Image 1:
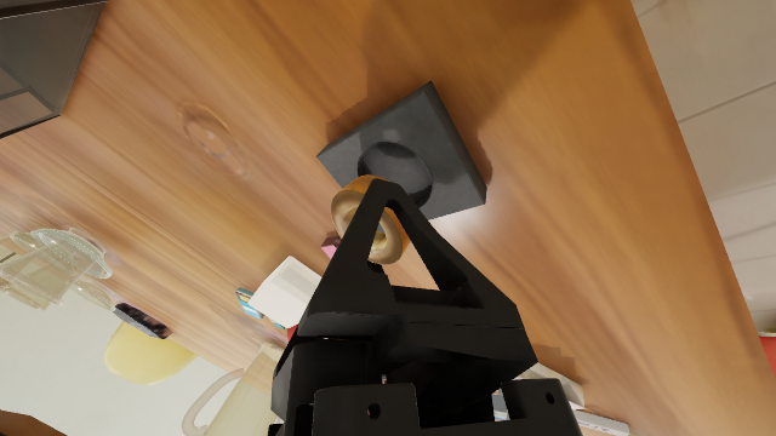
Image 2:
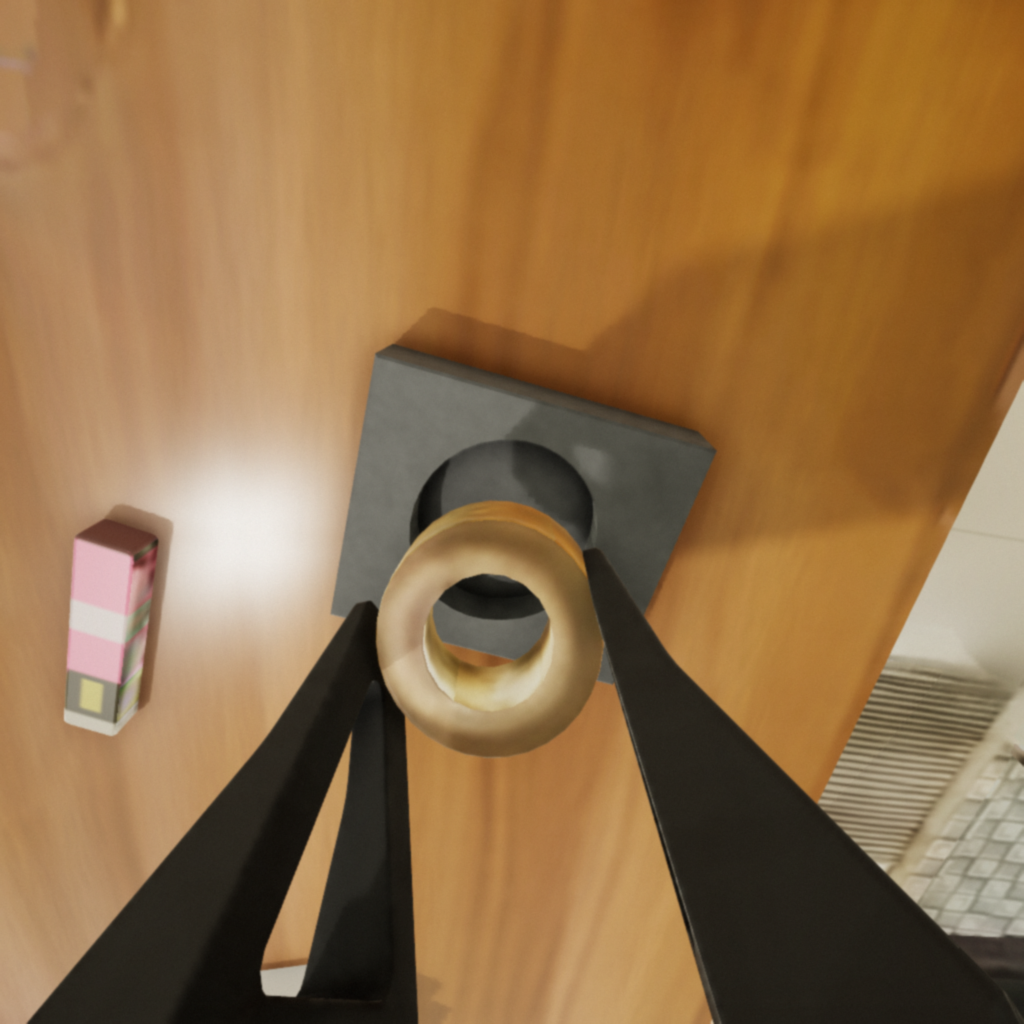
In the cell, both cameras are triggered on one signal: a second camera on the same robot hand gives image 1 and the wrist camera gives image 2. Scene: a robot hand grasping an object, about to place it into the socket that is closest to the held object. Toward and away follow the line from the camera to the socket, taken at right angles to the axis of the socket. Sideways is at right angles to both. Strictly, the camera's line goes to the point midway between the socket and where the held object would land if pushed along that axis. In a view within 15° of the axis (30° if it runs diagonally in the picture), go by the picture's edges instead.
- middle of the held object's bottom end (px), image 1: (380,213)
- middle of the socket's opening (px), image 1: (393,180)
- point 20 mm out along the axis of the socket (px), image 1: (383,199)
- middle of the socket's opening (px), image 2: (501,536)
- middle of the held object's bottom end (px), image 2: (489,608)
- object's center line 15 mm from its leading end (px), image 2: (480,639)
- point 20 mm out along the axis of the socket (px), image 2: (496,575)
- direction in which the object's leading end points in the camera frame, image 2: [0.08, -0.20, 0.98]
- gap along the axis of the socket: 29.4 mm
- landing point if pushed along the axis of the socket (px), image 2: (498,545)
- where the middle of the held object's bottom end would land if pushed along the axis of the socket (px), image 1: (395,183)
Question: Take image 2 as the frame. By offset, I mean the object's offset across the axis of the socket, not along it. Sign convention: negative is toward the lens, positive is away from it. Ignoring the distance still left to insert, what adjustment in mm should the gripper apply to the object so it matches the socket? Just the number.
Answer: -2.7
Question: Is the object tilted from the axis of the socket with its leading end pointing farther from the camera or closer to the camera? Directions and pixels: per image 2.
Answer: farther
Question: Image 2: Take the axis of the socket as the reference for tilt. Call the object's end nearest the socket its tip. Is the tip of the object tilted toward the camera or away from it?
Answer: away
